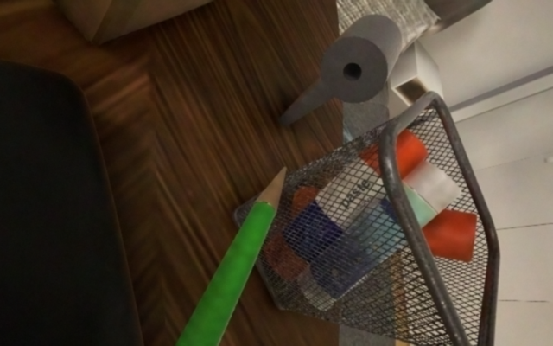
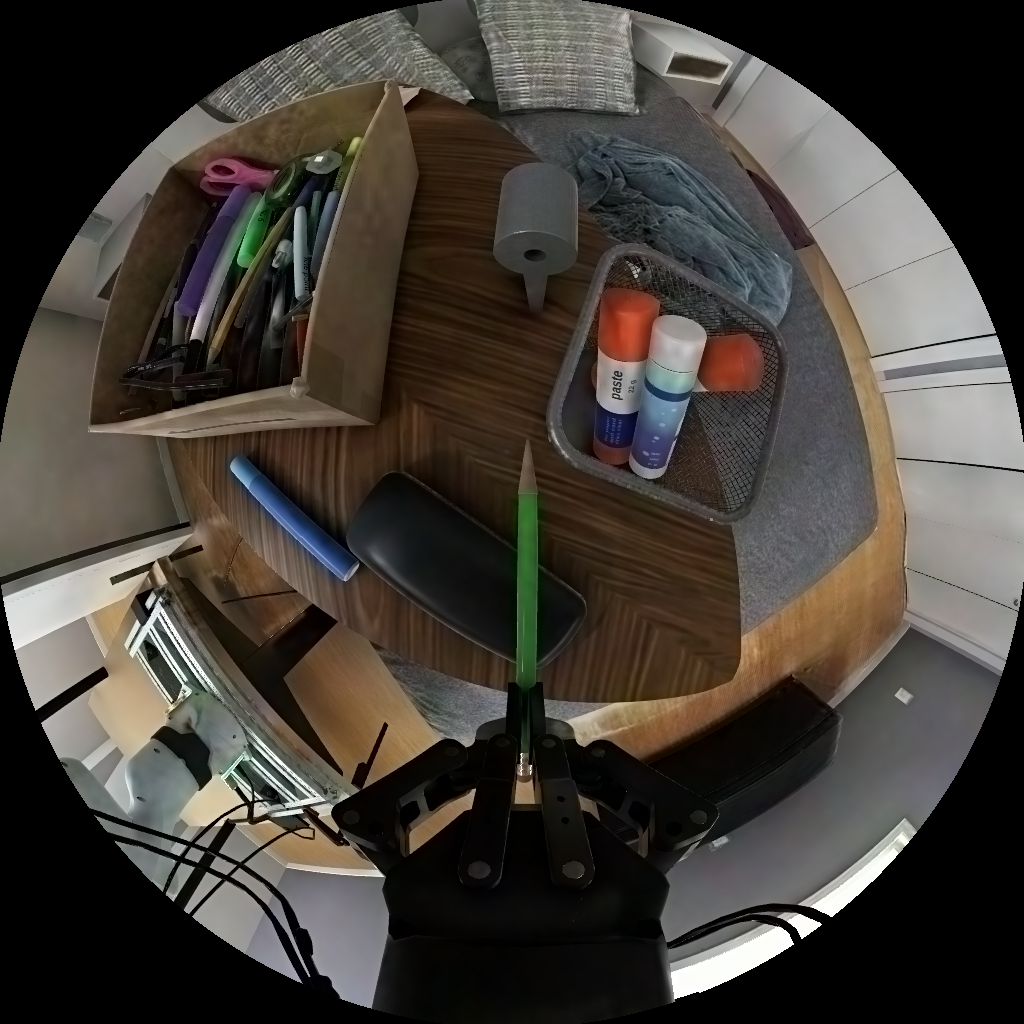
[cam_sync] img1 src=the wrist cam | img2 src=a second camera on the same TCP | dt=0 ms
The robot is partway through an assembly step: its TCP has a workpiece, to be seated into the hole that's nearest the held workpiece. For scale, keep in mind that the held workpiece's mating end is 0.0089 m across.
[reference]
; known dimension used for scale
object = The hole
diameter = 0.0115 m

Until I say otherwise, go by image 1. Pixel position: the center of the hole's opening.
[352, 72]
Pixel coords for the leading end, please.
[285, 167]
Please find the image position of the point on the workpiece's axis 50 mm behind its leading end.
[234, 270]
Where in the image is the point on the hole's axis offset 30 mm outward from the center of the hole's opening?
[337, 92]
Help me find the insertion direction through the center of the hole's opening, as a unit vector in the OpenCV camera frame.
[0.44, -0.59, 0.67]
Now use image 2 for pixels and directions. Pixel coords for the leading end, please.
[527, 439]
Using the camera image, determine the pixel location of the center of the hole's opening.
[535, 255]
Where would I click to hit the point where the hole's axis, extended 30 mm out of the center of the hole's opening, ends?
[531, 304]
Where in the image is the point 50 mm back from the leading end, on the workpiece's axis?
[527, 549]
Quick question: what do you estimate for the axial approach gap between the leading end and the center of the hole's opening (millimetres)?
95.7 mm
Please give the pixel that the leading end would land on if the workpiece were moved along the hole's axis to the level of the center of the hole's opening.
[539, 260]
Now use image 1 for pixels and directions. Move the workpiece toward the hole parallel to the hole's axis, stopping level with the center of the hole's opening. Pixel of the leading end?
[349, 79]
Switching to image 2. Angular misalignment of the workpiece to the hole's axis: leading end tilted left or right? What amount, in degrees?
left, 4 deg
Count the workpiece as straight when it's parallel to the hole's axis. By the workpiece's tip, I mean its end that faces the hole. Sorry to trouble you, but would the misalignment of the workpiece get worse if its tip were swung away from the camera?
Yes
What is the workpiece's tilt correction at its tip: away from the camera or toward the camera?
The tip needs 7° toward the camera.
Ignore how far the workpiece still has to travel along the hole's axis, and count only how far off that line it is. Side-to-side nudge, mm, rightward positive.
-2.6 mm
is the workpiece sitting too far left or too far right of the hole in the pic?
too far right
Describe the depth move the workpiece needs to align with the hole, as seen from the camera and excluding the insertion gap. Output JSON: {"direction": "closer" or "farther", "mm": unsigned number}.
{"direction": "closer", "mm": 4.1}
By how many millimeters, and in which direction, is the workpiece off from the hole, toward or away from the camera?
4.1 mm away from the camera
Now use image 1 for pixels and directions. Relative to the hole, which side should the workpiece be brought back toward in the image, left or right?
Right
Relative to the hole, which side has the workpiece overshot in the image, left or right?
Left
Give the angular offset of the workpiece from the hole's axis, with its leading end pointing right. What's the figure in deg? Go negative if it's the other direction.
-8
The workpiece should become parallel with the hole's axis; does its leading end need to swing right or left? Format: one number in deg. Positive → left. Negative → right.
-8
